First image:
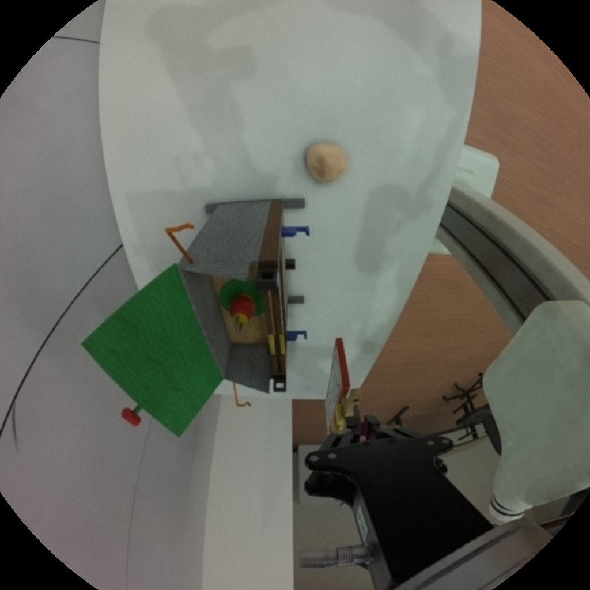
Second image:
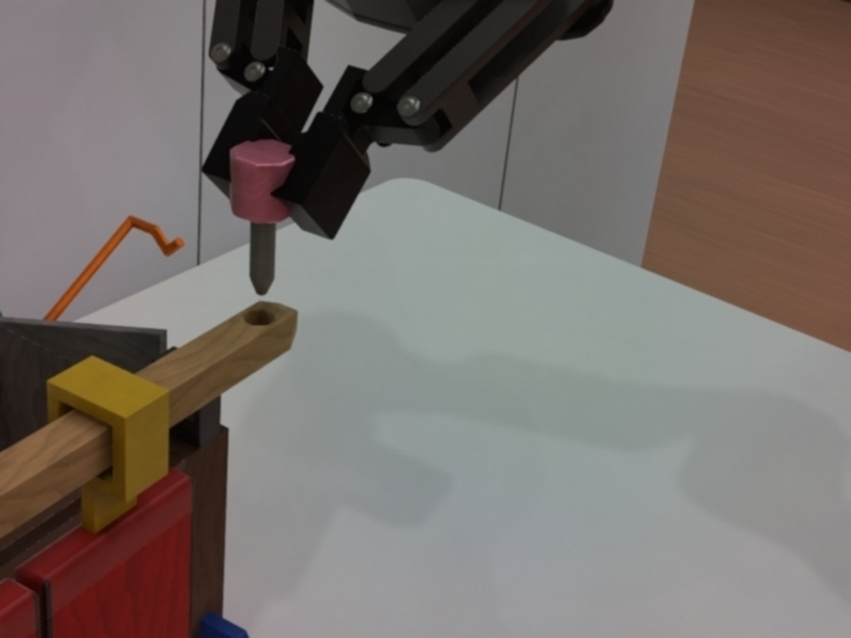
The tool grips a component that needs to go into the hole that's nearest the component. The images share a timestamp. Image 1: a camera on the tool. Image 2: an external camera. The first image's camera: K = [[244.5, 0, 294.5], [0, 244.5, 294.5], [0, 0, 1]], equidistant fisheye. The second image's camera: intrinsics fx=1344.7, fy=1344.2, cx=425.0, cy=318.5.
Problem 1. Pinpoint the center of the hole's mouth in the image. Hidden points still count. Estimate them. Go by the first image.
(355, 400)
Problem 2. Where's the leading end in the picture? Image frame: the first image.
(355, 404)
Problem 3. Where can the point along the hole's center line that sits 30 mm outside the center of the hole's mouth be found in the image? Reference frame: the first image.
(360, 432)
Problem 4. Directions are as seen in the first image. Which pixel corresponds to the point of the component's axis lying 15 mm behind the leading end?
(357, 420)
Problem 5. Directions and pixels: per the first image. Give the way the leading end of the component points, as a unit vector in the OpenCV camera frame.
[0.02, -0.65, 0.76]
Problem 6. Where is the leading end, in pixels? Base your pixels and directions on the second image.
(261, 294)
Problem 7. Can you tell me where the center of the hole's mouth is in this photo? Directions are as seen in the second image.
(258, 318)
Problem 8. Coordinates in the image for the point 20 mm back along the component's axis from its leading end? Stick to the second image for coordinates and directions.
(263, 206)
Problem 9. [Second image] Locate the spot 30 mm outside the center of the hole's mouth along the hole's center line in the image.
(263, 187)
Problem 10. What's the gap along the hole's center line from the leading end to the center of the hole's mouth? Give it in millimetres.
4 mm
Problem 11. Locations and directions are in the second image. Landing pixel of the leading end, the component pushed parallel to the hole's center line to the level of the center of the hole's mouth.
(260, 312)
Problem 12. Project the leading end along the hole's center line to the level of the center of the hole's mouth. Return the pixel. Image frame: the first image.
(354, 399)
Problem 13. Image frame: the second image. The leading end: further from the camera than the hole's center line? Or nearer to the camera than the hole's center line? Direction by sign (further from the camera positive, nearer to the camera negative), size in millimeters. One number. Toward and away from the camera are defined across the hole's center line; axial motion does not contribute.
2
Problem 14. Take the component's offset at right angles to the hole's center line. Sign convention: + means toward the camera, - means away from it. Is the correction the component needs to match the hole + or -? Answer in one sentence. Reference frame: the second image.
The correction is +.
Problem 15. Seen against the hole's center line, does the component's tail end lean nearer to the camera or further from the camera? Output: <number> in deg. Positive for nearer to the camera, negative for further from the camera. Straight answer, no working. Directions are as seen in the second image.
-1.4
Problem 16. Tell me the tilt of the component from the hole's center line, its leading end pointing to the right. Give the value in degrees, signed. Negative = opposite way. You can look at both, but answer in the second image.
1.0
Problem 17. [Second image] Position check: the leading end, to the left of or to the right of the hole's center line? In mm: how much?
0 mm
